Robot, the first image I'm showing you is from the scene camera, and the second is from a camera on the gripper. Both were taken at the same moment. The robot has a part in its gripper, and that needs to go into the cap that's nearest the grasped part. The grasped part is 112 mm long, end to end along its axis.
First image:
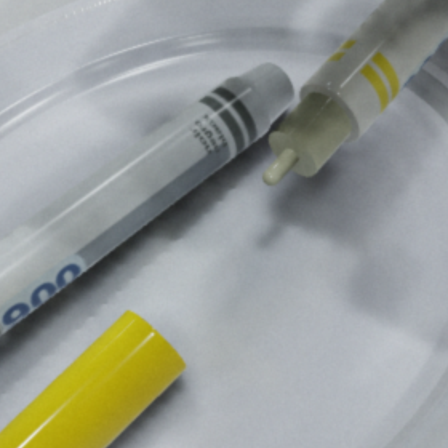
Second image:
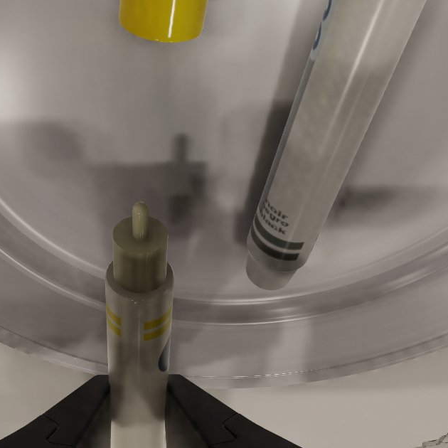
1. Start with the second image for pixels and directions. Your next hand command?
Tilt the part's rear end 5.9° to the left, pivoting on its leading end. Move the part 0.1 cm to the left and 0.9 cm further from the camera. Then slide it straight in.
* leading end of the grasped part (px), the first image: (265, 183)
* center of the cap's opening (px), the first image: (157, 339)
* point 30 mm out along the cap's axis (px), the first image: (274, 225)
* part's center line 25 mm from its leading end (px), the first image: (347, 94)
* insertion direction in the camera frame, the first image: [-0.65, 0.68, -0.33]
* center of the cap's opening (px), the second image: (160, 22)
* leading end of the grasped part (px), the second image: (140, 203)
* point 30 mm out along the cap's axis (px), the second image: (140, 164)
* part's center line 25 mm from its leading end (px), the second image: (139, 292)
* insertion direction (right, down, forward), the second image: [0.11, -0.77, -0.62]
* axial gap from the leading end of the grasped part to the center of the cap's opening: 3.2 cm
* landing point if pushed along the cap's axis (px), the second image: (164, 49)
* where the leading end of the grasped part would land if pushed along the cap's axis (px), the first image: (133, 308)
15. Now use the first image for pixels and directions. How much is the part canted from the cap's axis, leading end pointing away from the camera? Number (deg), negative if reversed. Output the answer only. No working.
-4.8
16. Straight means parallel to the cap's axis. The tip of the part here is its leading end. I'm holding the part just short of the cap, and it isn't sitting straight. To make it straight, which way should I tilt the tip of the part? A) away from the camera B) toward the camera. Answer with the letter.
A
